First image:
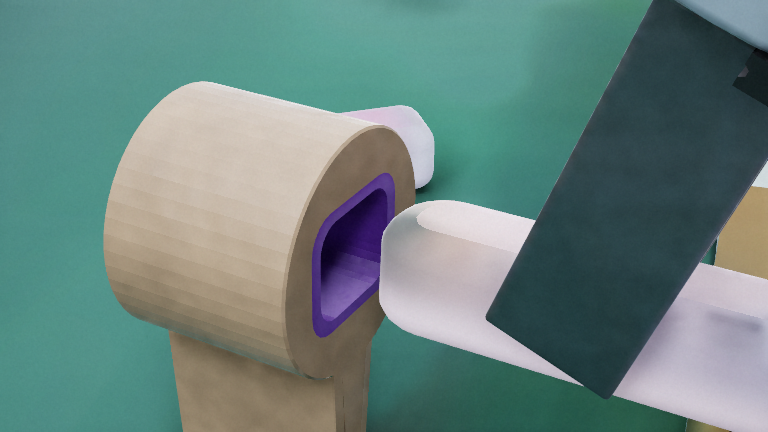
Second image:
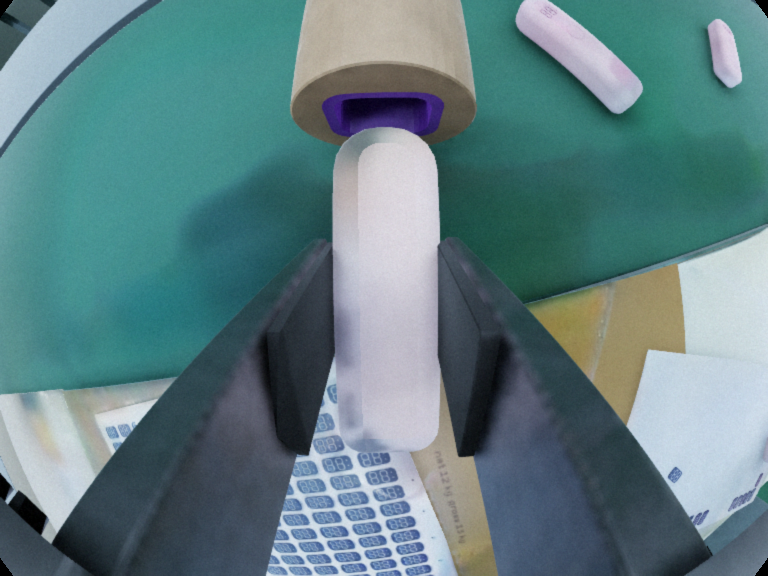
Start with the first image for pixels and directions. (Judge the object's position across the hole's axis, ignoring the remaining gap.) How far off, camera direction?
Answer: 1 mm too close to the camera.
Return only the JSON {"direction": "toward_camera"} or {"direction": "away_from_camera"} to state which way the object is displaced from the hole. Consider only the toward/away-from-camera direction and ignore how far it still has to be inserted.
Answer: {"direction": "toward_camera"}
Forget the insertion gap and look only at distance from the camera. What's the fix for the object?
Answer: Move it away from the camera.
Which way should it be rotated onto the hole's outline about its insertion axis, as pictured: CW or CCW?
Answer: CCW
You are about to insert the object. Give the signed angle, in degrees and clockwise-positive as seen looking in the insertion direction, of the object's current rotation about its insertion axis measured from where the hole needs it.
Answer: +4°
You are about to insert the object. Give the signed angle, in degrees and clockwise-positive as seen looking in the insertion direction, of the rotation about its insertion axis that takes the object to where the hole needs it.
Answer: -4°
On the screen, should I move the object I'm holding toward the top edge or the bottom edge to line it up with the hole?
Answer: bottom
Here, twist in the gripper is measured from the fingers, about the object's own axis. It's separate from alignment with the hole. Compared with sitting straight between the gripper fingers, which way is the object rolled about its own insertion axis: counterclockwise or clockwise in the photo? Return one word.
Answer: clockwise
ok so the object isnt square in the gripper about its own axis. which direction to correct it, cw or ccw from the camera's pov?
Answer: ccw
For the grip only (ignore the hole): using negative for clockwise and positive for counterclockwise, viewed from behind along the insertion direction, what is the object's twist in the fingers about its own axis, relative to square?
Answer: -4°
